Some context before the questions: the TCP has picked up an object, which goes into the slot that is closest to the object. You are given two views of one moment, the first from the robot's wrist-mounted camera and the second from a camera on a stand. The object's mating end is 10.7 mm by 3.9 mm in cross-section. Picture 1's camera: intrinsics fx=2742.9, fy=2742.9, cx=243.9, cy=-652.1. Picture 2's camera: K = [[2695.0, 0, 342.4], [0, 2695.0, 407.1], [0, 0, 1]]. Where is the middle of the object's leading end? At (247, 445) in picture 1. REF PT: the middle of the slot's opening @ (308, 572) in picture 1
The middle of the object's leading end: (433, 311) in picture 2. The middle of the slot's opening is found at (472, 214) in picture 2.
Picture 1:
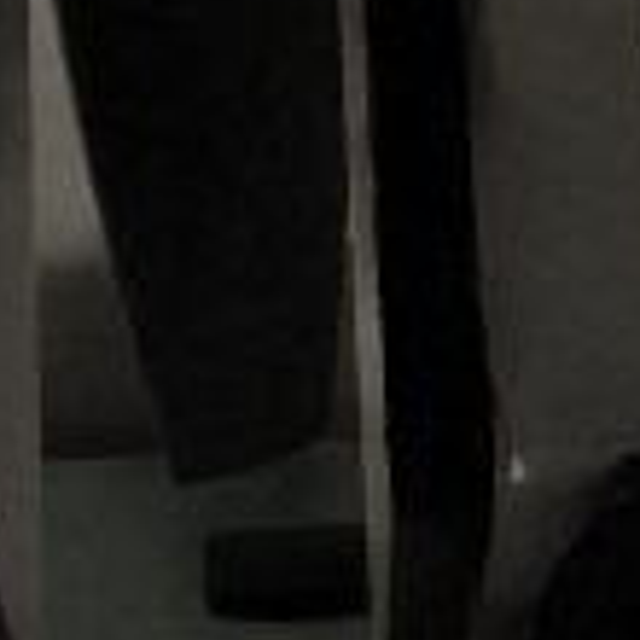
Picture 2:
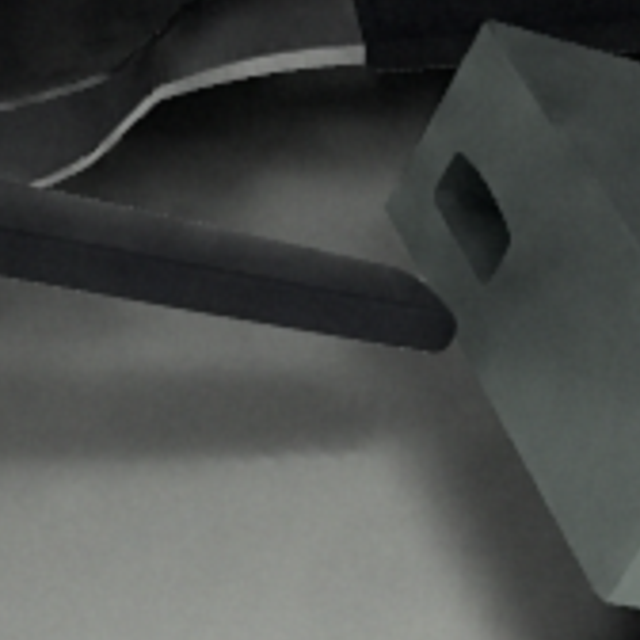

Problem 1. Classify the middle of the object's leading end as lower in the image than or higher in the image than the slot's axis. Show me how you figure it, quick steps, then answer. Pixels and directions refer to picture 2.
Leading end at (433, 311), slot at (472, 214)
Gap along the axis ≈ 0.9 mm
Pushed straight in, it lands at (444, 314)
Its miss has a component of 103.2 px down in the image
Scale that way ≈ 13.61 px/mm
Offset = 103.2 / 13.61 = 7.6 mm
Answer: lower

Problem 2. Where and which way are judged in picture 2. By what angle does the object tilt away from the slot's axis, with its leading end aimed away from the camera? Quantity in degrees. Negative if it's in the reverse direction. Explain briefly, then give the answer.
Leading end at (433, 311)
20 mm back along its center line: (194, 261)
If it were straight, that would be at (195, 260)
The difference has a component of 0.0 px away from the camera
At about 6.33 px/mm, that's 0.0 / 6.33 = 0.0 mm
Its back end leans asin(0.0 / 20) = 0° that way
Answer: 0

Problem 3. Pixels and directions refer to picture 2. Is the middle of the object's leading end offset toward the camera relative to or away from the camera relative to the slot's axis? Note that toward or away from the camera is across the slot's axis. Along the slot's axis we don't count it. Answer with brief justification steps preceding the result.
Picture 2: leading end at (433, 311), slot at (472, 214)
Picture 1: leading end at (247, 445), slot at (308, 572)
Let g be the gap along the axis, d the offset away from picture 2's camera, and s the offset downward in picture 2
s ≈ 7.6 mm
In picture 2 it looks 1.1 mm out along the axis: 0.85 g + 0.53 d - 0.01 s = 1.1
In picture 1 it looks -3.4 mm across the axis (right is positive): 0.85 d - 0.53 s = -3.4
Solving: g = 0.9 mm, d = 0.7 mm
Answer: away

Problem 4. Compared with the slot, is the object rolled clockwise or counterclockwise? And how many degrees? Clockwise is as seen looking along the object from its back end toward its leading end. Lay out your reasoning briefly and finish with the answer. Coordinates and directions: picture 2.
Across its leading end, its midline runs from (425, 334) to (442, 288)
Matched to the slot, that would run from (422, 331) to (445, 291)
So it's rolled about 14° counterclockwise
Answer: counterclockwise, 14 degrees

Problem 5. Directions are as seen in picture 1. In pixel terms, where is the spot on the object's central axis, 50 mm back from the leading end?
(215, 61)

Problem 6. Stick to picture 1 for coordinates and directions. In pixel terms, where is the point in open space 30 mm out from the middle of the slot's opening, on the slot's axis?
(303, 387)

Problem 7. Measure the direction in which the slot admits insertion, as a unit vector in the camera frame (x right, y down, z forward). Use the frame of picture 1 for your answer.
[0.03, 0.64, 0.77]

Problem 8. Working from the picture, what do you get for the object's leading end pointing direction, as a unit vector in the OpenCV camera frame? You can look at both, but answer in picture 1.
[0.03, 0.64, 0.76]

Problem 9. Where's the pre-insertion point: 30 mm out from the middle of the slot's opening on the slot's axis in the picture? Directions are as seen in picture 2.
(107, 127)

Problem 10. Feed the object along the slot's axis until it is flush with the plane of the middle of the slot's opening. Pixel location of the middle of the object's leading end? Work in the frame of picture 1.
(247, 450)

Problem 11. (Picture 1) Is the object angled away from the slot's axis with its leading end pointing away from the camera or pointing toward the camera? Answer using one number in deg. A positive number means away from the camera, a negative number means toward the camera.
0
